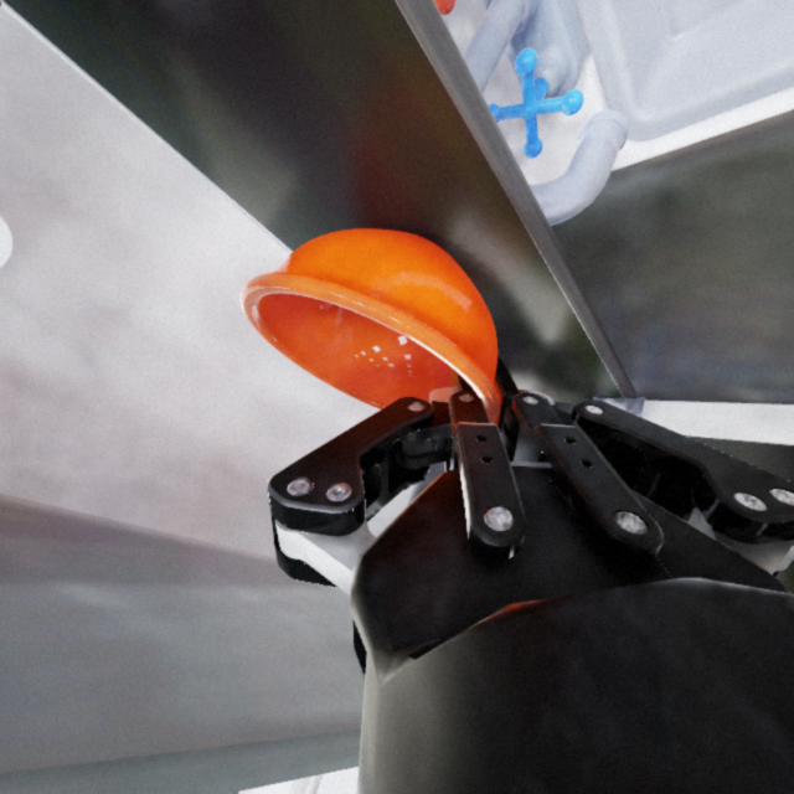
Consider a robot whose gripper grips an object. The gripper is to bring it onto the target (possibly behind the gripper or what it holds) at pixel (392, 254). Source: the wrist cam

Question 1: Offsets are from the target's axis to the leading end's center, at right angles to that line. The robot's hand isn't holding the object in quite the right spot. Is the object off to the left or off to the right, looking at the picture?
It's off to the right.
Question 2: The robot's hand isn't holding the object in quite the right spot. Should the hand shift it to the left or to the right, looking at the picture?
It should shift it to the left.
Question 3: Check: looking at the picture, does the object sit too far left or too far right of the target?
Too far right
